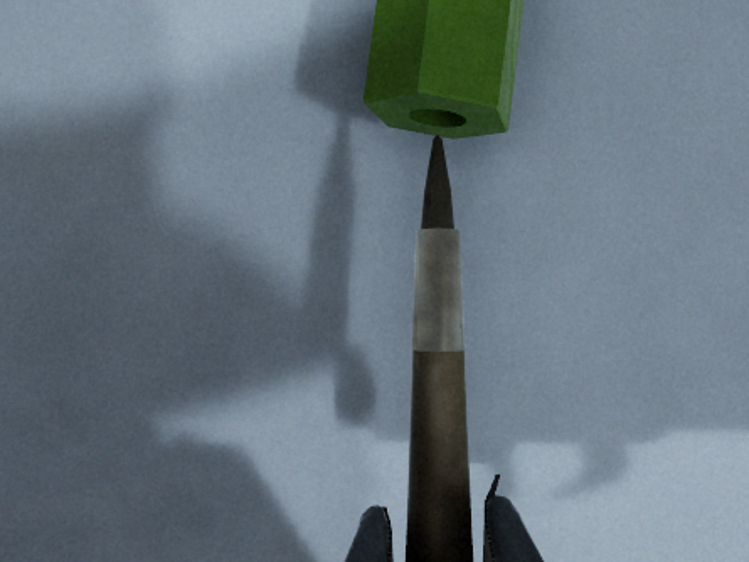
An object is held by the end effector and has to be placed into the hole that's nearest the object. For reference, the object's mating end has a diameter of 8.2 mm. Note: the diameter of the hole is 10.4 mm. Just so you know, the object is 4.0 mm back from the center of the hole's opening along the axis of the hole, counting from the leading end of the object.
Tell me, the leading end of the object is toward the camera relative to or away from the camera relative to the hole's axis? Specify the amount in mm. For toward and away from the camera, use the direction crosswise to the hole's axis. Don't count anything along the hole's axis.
Toward, 4.3 mm
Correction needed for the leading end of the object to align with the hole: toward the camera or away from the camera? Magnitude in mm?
Away, 4.3 mm
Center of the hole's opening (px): [437, 118]
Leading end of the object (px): [437, 133]
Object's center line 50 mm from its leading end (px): [438, 430]
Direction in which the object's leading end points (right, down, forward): [0.00, -1.00, 0.08]
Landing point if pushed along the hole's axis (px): [440, 111]
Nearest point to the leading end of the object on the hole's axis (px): [434, 140]
